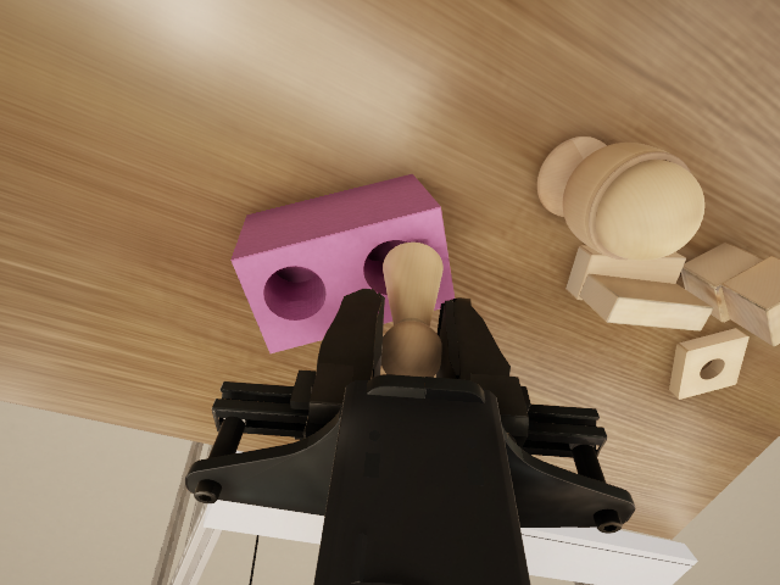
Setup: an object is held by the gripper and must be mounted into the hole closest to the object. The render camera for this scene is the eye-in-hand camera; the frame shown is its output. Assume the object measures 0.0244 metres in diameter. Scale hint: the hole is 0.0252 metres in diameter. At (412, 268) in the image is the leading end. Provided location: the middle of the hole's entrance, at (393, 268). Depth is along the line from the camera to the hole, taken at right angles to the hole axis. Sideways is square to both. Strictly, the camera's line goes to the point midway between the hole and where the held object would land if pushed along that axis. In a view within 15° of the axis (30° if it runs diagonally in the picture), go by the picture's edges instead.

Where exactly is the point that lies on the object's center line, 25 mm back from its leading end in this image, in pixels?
(412, 305)

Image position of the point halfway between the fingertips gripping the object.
(411, 321)

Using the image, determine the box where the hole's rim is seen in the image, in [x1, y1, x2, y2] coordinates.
[363, 240, 423, 295]

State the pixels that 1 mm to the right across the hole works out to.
2.4

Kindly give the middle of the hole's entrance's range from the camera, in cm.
18.9 cm

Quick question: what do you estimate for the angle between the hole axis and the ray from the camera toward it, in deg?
26.8 degrees

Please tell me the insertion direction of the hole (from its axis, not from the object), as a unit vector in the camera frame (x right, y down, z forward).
[-0.16, -0.46, 0.87]

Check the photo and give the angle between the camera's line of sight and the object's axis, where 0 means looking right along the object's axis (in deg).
32.4 degrees

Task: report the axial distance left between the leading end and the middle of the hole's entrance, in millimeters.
4.4 mm

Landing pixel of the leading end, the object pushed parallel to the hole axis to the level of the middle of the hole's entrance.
(410, 263)

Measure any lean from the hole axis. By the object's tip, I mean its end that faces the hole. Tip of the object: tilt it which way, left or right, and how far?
14.2° to the left

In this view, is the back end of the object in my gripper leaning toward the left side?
Yes

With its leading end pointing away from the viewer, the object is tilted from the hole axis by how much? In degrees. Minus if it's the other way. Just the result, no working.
-2.3

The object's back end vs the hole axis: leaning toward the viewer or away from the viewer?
Away

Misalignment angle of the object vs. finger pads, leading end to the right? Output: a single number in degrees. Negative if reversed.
0.5
